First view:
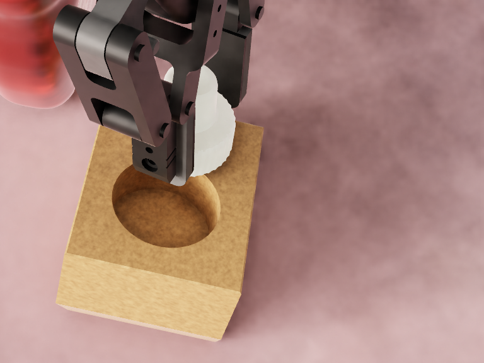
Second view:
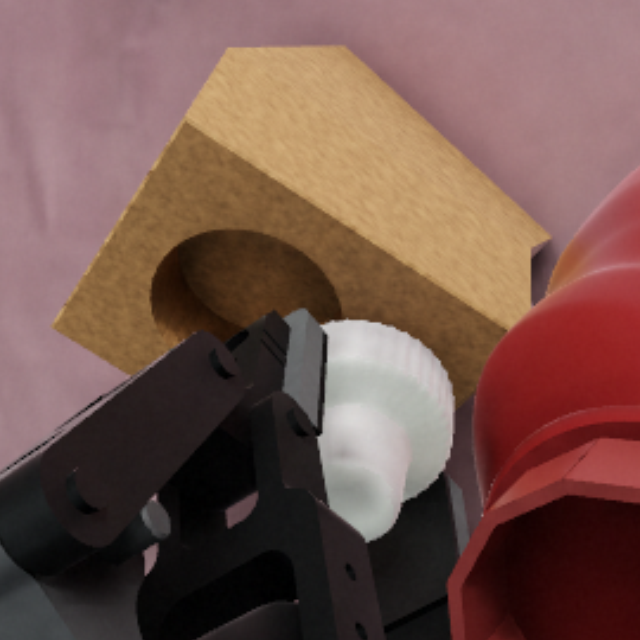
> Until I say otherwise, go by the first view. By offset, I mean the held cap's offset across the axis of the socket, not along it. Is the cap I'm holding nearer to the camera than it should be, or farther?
It's farther than it should be.

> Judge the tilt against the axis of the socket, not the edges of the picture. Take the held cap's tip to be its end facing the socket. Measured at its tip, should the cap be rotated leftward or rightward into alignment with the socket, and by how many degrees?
Leftward, 4.7°
